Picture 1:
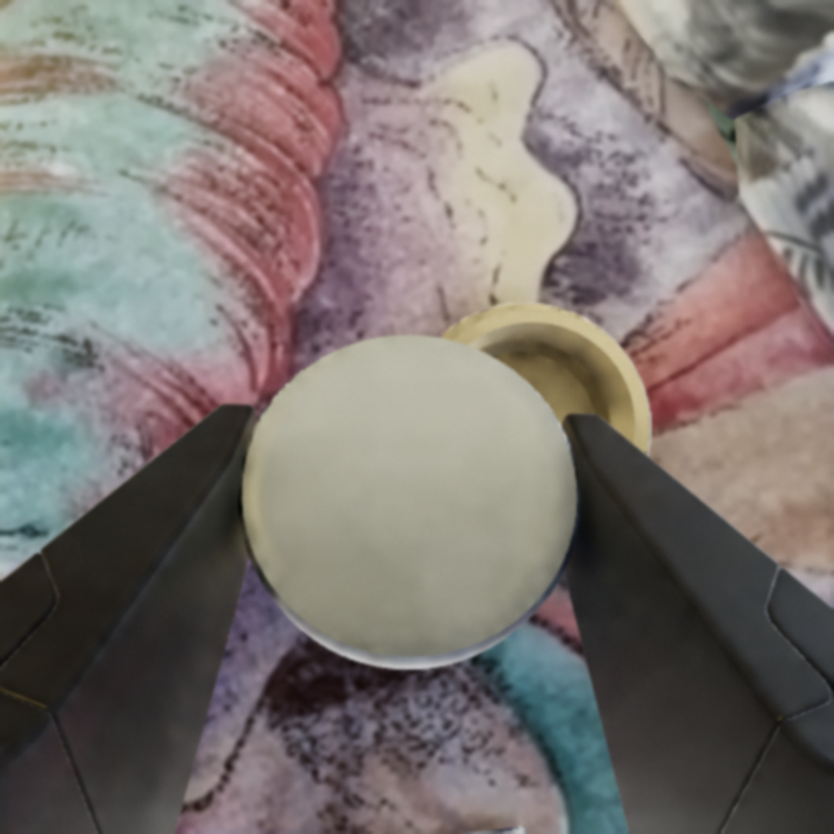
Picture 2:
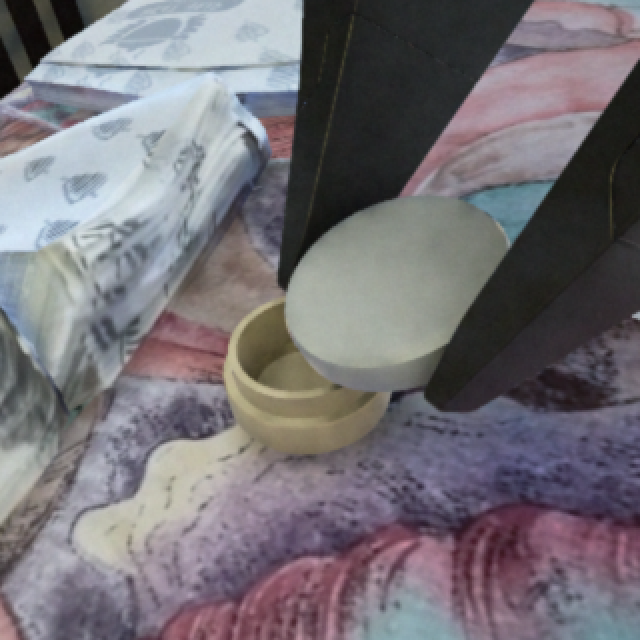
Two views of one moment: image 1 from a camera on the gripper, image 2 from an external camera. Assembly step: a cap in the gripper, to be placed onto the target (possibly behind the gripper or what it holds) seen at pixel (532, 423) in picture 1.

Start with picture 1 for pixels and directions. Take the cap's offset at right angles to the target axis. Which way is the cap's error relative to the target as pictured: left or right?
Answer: Left
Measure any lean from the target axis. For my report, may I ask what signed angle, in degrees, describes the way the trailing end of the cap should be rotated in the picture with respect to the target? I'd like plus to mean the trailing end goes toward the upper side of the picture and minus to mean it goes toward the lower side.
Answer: -18°
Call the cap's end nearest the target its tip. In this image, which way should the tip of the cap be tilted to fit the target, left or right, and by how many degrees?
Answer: Right, 2 degrees
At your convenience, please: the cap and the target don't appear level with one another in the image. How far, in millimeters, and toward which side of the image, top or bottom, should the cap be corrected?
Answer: Toward the top, 10.9 mm
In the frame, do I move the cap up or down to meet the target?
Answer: up
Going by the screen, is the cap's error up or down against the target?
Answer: The error is down on the screen.
